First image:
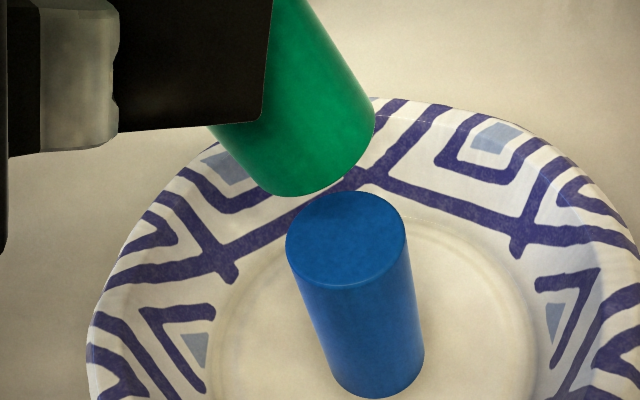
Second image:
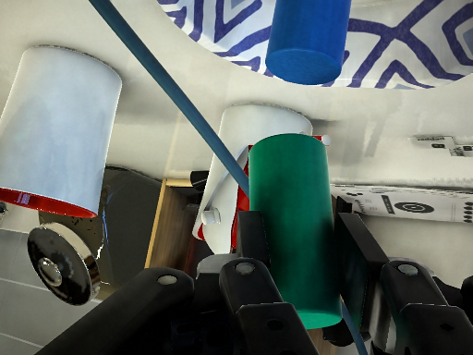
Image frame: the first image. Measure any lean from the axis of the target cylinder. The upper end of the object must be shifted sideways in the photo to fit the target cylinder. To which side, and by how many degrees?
Right, 17°
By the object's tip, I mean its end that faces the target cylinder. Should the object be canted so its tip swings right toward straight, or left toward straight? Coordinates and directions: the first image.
Left
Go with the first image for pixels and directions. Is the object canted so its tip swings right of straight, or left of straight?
Right
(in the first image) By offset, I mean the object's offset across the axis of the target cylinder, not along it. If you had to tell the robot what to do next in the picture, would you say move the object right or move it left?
I'd say move it right.
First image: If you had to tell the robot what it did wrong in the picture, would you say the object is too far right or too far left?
I'd say it's too far left.
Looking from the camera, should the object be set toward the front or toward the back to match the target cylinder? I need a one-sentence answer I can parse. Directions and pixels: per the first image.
It should be set toward the back.
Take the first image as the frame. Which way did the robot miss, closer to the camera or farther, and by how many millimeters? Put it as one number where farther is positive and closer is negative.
-1.4 mm
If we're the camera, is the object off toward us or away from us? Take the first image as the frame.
toward us
